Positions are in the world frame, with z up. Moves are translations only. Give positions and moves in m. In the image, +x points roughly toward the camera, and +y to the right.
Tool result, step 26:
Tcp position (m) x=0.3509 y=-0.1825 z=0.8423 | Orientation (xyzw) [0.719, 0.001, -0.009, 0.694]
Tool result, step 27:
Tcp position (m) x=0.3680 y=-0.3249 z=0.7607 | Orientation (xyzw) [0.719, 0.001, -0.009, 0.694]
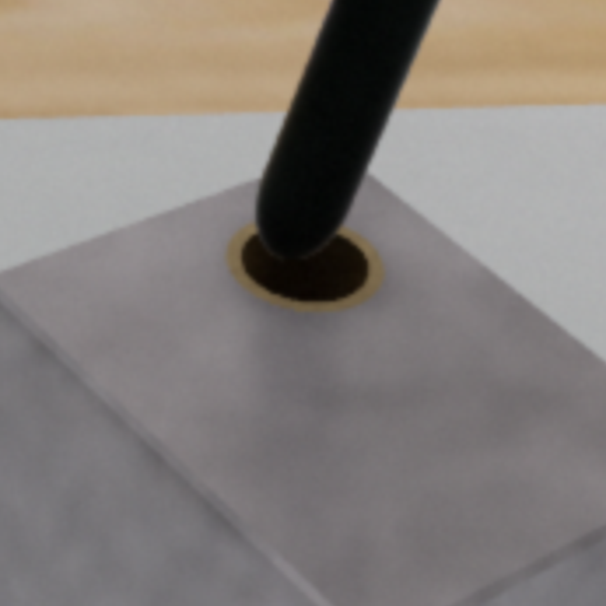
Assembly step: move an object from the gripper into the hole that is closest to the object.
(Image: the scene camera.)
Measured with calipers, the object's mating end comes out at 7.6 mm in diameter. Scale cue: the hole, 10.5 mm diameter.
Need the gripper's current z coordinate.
0.7607 m
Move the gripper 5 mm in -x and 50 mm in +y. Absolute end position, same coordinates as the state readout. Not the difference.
x=0.3630 y=-0.2749 z=0.7607
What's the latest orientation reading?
[0.719, 0.001, -0.009, 0.694]
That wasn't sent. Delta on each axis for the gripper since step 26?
x=0.0171 y=-0.1424 z=-0.0816
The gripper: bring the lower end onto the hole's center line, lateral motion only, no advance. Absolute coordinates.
x=0.3682 y=-0.3228 z=0.7607
